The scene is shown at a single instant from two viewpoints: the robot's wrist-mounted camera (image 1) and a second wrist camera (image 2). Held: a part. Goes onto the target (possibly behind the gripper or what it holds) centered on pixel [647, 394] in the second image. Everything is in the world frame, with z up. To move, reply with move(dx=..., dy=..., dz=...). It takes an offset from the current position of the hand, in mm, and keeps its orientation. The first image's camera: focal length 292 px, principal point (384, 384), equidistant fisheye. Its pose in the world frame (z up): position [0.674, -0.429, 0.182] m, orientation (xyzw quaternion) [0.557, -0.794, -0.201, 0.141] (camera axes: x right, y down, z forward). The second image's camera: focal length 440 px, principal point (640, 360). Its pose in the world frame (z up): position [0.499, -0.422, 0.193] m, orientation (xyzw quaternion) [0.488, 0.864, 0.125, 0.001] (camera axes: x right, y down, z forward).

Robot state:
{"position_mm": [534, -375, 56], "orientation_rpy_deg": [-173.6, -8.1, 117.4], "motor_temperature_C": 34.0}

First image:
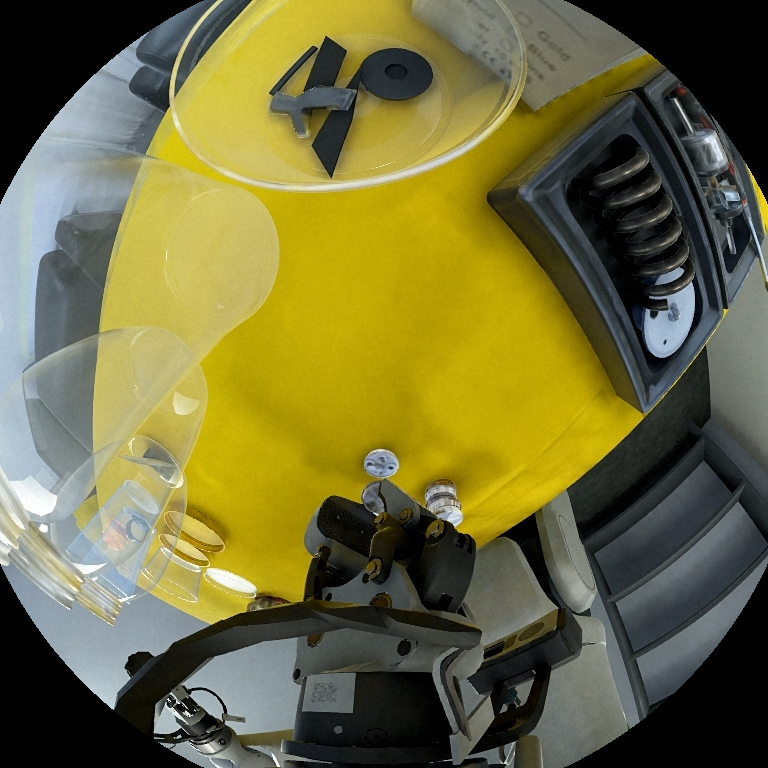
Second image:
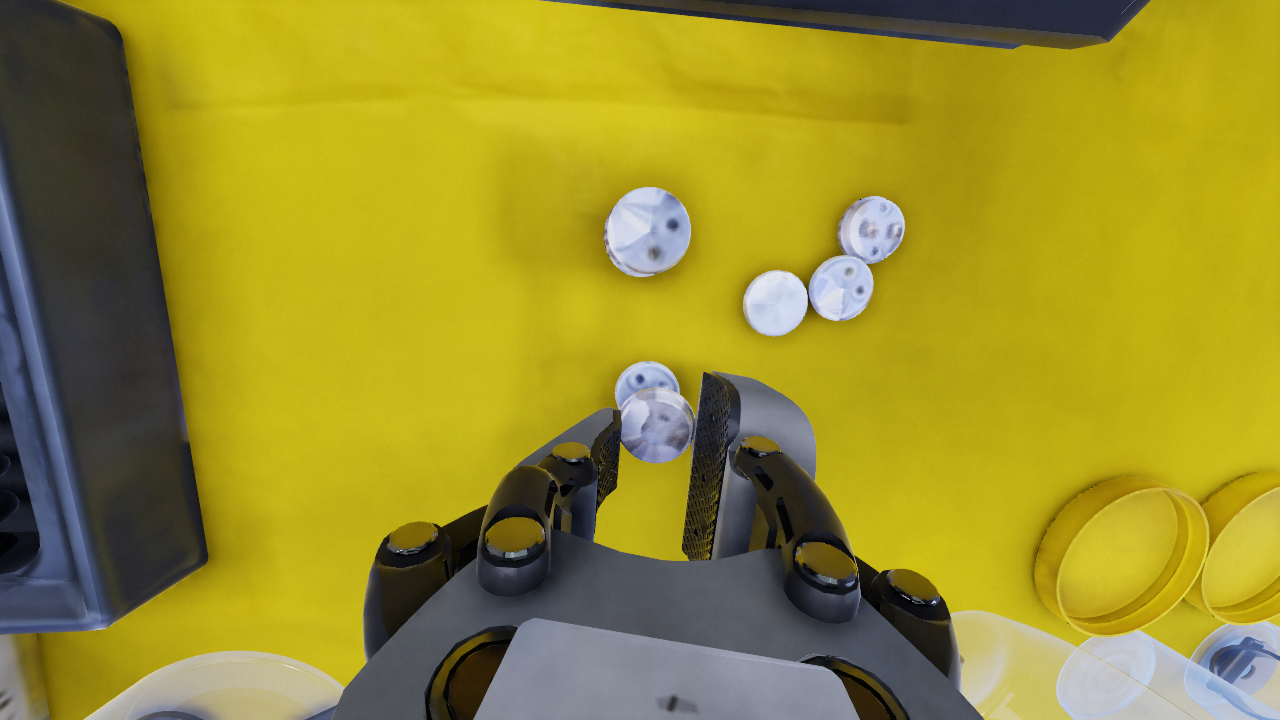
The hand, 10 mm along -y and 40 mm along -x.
move(dx=-40, dy=-10, dz=0)
